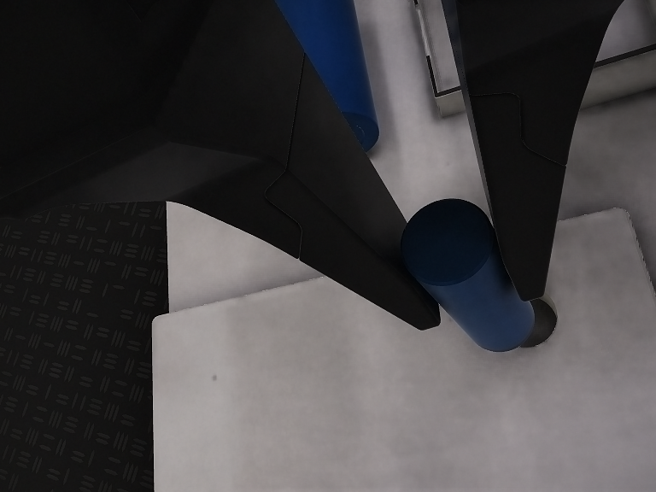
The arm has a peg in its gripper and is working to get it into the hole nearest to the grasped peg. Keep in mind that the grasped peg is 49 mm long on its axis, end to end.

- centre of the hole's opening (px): [523, 315]
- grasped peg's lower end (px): [499, 319]
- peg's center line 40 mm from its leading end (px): [457, 258]
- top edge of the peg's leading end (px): [497, 287]

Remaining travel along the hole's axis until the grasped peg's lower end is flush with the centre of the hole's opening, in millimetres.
Can't tell exactly from nearly end-on: probably 9 to 27 mm. A side view would settle it.
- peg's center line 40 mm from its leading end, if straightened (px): [475, 277]
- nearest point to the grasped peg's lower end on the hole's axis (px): [516, 299]
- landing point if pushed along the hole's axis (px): [507, 333]

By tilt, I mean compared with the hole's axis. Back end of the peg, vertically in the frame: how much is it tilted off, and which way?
6°, up

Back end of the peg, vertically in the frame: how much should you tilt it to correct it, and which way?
6°, down

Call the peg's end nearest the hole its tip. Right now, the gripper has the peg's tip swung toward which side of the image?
Right

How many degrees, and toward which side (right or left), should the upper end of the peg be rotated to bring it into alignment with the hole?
4° to the right

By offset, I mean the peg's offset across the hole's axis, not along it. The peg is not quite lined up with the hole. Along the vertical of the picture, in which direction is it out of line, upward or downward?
Downward
